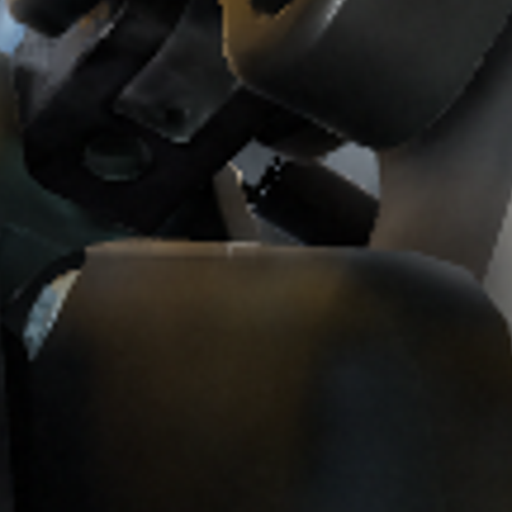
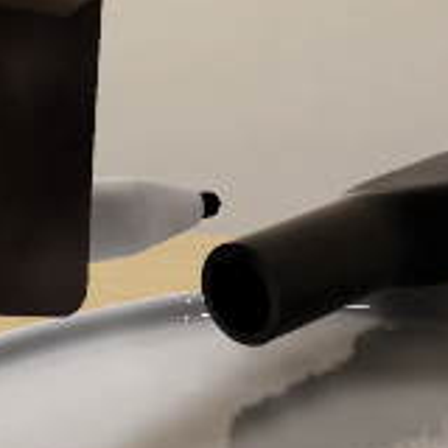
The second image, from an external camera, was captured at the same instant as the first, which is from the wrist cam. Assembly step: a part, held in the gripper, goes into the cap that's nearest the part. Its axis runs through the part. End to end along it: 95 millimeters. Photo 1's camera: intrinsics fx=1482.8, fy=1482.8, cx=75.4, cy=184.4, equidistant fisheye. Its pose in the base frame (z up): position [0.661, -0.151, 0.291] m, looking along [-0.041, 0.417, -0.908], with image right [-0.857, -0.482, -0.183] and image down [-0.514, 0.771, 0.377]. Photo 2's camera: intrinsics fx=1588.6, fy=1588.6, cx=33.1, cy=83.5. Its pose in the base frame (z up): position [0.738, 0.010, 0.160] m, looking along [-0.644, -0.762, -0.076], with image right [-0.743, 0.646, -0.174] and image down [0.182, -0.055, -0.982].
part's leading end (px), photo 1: (262, 203)
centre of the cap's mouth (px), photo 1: (267, 176)
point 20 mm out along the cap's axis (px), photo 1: (124, 88)
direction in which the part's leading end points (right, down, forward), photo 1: [0.86, 0.48, 0.17]
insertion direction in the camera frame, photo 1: [0.86, 0.52, 0.03]
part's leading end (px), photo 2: (221, 202)
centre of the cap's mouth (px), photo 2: (239, 295)
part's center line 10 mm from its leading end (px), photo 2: (141, 213)
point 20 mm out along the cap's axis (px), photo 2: (80, 361)
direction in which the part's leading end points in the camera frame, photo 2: [0.78, -0.05, 0.63]
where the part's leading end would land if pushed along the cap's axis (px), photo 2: (221, 202)
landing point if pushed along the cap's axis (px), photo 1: (262, 203)

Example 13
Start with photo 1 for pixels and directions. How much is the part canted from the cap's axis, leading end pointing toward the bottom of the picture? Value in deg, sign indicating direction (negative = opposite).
-2

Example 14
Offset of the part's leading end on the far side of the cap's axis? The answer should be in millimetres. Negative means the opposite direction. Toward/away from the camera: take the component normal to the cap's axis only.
-8.2

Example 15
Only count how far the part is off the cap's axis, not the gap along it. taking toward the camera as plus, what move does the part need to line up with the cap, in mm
-8.2 mm

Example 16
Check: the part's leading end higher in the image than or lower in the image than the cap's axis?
lower

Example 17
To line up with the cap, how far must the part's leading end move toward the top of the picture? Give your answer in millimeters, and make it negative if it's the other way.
+3.0

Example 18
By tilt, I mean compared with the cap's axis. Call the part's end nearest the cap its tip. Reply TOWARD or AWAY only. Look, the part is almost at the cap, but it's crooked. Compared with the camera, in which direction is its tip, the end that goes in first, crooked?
AWAY

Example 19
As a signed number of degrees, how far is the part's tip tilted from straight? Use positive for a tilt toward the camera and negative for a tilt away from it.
-8°
